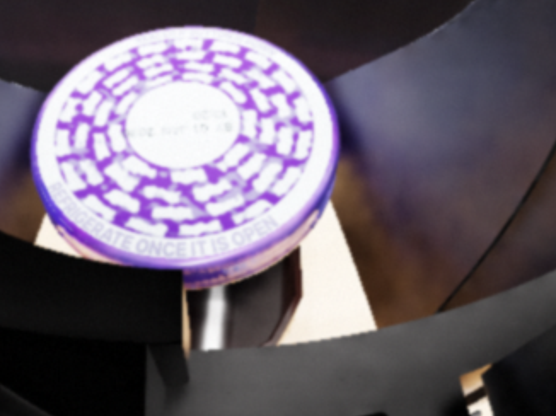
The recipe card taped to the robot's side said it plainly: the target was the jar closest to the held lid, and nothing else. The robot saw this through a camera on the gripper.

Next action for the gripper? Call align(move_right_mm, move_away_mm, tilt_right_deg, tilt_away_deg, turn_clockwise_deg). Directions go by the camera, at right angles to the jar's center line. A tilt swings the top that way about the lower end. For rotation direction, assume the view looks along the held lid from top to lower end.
align(0.1, -22.0, 0, -10, 0)
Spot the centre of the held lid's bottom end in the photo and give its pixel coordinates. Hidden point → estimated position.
[184, 145]
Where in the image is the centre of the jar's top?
[198, 273]
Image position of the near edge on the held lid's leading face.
[199, 290]
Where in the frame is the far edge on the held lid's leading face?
[175, 50]
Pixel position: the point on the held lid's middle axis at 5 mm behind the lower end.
[183, 130]
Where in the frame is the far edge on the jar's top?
[188, 178]
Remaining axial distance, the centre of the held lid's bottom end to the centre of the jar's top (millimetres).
Unclear from nearly end-on: roughly 35 to 48 mm. A look from the side would help.
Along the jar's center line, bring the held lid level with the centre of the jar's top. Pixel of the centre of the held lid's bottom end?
[190, 202]
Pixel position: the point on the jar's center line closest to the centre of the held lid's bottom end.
[195, 241]
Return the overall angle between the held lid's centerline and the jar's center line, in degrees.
10°
